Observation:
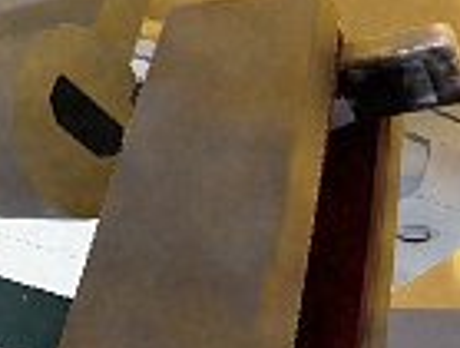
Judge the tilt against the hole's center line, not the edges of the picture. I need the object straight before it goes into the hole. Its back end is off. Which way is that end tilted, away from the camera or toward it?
Away from the camera.
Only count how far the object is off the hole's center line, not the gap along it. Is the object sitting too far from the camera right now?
Yes
